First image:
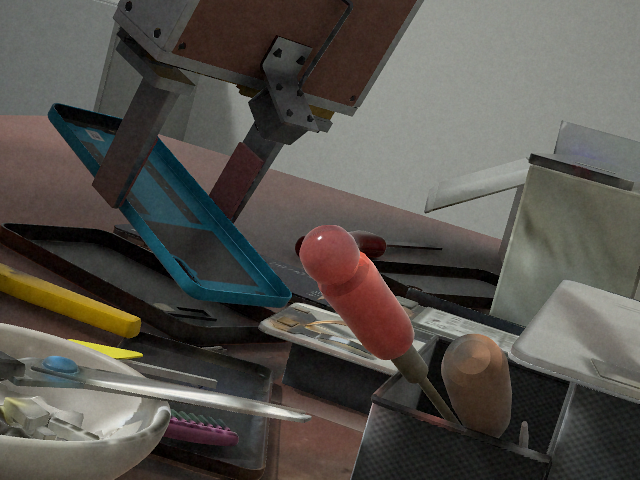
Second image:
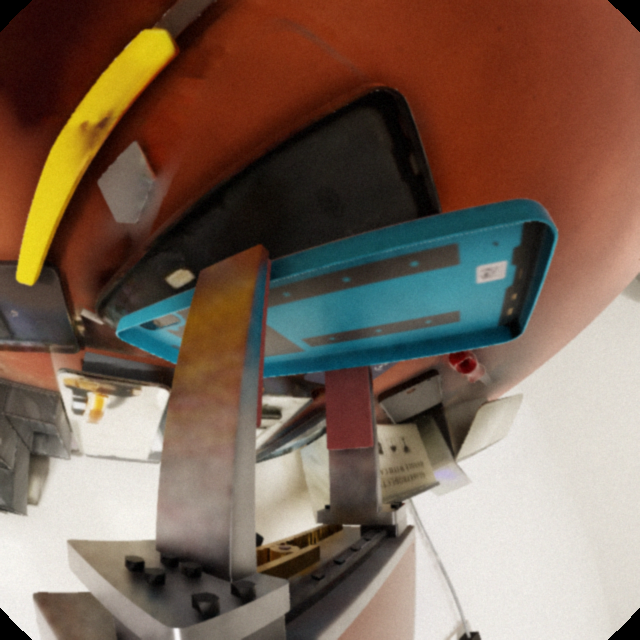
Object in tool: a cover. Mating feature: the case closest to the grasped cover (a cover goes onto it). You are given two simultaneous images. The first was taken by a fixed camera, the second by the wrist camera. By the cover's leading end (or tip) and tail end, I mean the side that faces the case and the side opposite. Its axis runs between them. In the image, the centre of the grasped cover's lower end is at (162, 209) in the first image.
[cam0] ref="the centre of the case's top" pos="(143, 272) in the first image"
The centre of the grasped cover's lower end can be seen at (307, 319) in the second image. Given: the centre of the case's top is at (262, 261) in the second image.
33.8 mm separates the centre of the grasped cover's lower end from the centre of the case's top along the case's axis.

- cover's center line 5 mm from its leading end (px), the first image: (166, 202)
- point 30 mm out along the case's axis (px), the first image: (156, 219)
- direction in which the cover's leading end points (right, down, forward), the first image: [-0.54, 0.78, 0.33]
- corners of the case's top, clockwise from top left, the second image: (86, 313), (398, 74), (446, 226), (199, 373)
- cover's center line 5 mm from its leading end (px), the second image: (306, 331)
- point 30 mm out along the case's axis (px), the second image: (273, 310)
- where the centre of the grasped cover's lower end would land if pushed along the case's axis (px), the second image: (289, 264)
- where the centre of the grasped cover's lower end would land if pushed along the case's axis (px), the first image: (147, 268)
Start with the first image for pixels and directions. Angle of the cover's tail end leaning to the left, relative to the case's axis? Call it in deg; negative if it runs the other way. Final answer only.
-16
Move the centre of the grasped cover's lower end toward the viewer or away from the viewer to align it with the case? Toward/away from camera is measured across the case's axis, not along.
toward
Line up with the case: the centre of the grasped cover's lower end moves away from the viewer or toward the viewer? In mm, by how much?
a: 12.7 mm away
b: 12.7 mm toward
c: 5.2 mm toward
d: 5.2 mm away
b
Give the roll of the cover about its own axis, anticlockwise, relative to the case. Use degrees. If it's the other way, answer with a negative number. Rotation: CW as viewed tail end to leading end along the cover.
-1
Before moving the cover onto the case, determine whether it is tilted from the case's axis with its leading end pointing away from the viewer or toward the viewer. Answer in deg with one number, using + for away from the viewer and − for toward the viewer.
+13
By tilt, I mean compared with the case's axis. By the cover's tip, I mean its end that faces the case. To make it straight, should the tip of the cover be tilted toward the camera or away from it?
The tip should be tilted 13° toward the camera.
